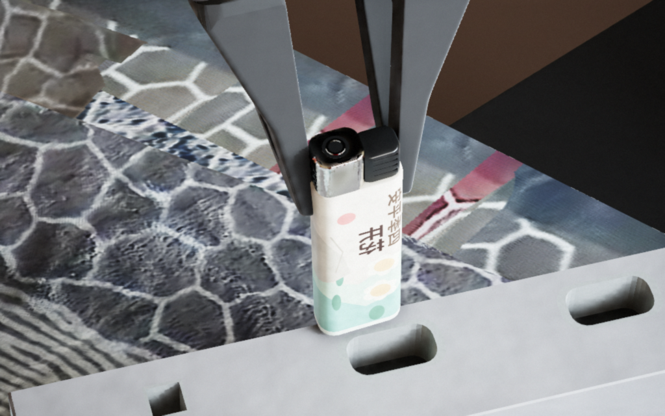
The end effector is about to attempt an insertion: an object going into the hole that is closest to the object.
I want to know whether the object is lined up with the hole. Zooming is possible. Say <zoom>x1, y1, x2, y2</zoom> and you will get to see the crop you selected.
<zoom>60, 56, 420, 416</zoom>
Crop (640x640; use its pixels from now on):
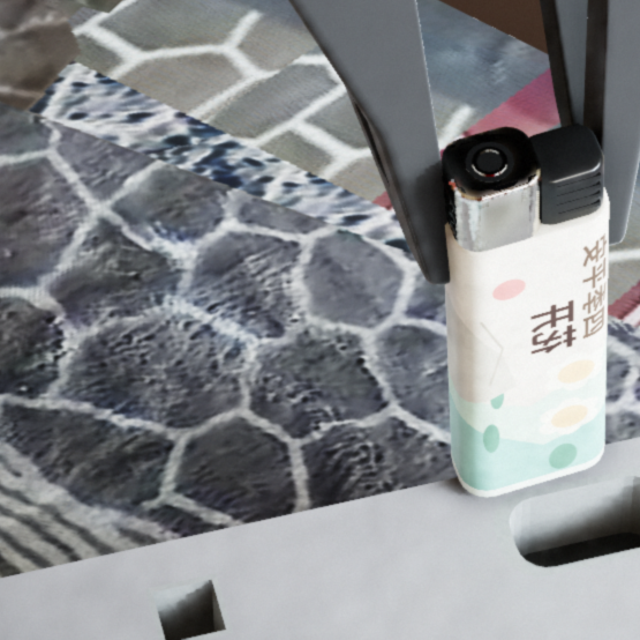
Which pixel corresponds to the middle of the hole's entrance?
[590, 521]
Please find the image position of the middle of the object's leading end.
[528, 453]
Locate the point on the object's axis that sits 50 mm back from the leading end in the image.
[526, 274]
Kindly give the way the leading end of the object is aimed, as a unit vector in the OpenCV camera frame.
[0.01, 0.55, 0.83]
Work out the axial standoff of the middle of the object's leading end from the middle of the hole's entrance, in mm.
2 mm
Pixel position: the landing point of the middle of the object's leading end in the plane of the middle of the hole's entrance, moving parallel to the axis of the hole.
[527, 460]
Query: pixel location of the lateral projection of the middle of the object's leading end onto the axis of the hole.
[590, 514]
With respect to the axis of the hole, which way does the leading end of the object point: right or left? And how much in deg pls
Right, 2°
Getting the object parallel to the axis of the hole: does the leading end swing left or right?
Left
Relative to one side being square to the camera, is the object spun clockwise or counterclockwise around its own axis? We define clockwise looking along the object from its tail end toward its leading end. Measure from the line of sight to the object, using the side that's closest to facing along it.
Counterclockwise
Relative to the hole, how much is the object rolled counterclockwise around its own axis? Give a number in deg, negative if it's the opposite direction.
3
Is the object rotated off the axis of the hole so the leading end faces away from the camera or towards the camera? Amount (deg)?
Away, 3°
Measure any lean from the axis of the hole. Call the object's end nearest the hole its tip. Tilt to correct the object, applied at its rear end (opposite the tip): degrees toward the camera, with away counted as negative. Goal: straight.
-3°
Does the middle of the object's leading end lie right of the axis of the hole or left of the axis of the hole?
Left
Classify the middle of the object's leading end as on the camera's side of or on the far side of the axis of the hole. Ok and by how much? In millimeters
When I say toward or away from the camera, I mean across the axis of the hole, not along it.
Far side, 10 mm
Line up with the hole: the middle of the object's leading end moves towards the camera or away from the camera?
Towards
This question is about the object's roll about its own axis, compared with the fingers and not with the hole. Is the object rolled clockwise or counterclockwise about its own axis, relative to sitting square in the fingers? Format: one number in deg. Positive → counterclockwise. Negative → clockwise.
3
